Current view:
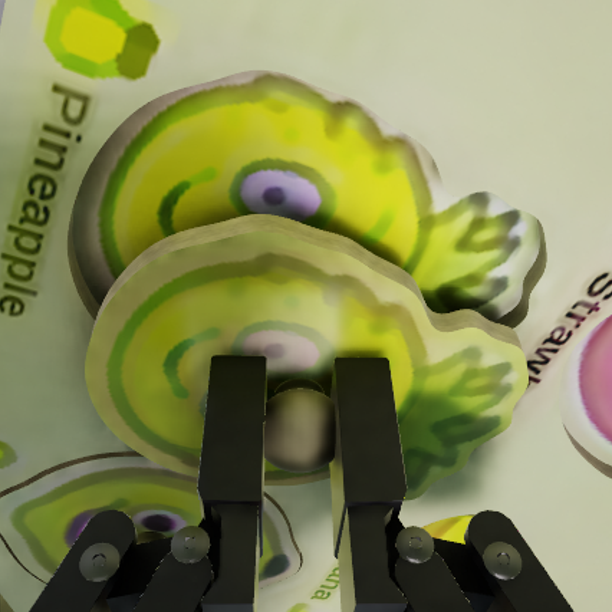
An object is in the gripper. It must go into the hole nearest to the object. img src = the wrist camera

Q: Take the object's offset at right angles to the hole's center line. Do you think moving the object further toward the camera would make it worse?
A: No
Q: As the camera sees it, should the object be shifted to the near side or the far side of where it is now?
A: the near side
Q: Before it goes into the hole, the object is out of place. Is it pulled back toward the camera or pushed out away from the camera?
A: Pushed out
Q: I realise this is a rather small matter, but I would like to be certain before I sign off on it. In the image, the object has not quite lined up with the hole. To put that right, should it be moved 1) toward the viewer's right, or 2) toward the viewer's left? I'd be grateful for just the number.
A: 1
